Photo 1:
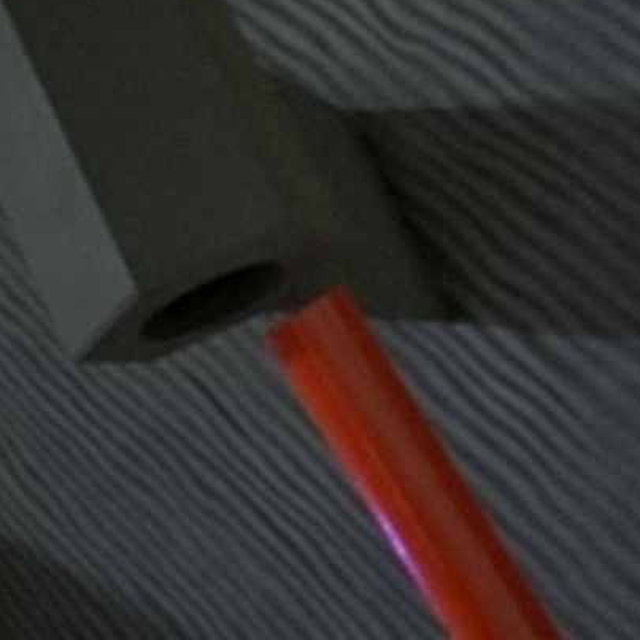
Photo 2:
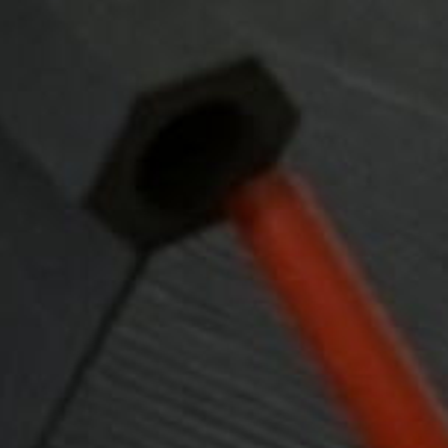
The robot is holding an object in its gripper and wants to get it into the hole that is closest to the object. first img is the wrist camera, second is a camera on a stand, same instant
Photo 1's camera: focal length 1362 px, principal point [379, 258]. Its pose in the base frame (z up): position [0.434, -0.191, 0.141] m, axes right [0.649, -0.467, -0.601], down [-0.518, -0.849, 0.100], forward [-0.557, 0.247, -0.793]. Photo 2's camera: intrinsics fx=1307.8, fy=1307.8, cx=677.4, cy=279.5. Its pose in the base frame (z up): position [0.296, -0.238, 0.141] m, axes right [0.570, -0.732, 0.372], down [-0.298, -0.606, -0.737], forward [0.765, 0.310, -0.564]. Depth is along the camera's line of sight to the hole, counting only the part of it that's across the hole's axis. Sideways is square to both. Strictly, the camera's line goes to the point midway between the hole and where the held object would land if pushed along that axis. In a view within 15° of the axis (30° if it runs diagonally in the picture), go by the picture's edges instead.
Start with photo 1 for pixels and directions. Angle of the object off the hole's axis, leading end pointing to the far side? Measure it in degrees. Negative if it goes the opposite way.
-14
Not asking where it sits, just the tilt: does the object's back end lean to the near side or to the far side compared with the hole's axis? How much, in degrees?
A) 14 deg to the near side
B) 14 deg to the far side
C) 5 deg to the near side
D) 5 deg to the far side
B
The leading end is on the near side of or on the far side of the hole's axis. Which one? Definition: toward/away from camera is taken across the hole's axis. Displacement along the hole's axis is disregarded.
Near side
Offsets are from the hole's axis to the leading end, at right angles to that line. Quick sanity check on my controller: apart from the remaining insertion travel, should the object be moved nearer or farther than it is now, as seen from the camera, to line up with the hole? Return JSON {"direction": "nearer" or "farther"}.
{"direction": "farther"}
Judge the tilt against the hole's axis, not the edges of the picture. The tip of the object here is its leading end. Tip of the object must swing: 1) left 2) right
2
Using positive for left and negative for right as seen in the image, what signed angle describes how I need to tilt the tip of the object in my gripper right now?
-6°
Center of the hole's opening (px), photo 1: [215, 301]
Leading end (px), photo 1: [301, 309]
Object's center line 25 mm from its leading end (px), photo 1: [474, 585]
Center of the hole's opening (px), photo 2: [198, 158]
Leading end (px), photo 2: [262, 196]
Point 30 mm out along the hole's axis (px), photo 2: [411, 367]
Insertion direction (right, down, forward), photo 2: [-0.72, -0.61, 0.33]
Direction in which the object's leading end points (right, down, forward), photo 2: [-0.56, -0.80, 0.24]
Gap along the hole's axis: 3.8 mm
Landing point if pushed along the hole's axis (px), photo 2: [238, 172]
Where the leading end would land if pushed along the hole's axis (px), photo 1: [280, 266]
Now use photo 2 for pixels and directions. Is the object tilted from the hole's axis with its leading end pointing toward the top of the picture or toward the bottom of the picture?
Up
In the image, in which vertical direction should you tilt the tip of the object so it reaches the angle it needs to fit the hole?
Down
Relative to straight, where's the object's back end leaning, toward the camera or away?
It's leaning away from the camera.
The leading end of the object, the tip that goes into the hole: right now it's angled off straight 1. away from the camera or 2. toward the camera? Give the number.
2
